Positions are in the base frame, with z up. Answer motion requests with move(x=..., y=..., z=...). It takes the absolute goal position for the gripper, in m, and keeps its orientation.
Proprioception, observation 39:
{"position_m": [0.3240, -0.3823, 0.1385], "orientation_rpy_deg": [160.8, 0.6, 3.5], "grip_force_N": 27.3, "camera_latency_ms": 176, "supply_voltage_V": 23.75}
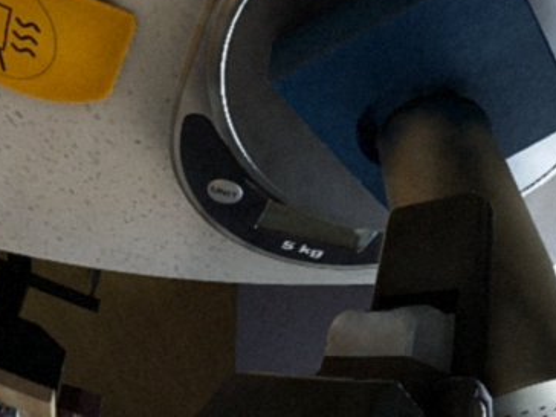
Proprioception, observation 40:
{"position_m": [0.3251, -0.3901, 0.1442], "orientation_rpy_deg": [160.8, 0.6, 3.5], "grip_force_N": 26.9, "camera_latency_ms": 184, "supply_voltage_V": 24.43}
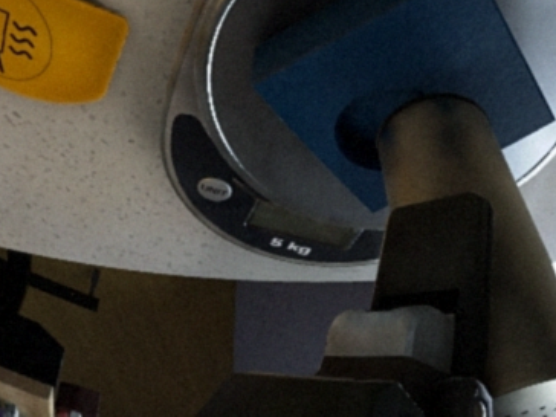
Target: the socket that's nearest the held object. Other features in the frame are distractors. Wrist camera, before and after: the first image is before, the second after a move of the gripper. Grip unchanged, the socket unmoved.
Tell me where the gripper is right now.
[0.3251, -0.3901, 0.1442]

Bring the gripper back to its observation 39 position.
move(x=0.3240, y=-0.3823, z=0.1385)
